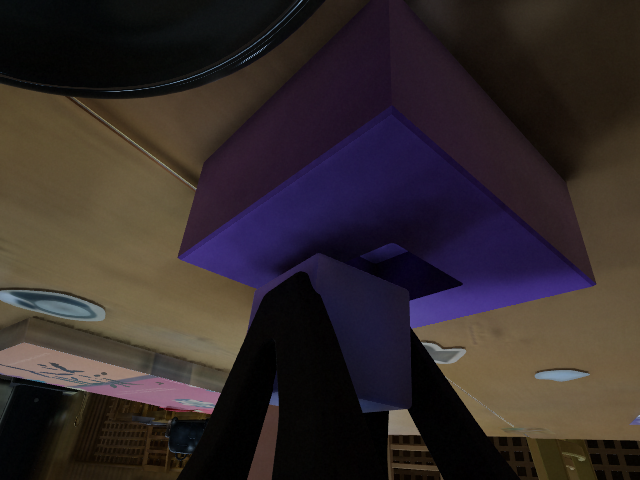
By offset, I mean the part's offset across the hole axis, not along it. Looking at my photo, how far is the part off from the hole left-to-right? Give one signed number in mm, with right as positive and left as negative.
-13.9 mm
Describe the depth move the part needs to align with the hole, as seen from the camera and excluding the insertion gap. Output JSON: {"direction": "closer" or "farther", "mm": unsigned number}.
{"direction": "farther", "mm": 5.6}
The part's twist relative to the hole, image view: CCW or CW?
CCW
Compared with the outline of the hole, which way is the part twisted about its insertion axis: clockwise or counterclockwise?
It's twisted counterclockwise.
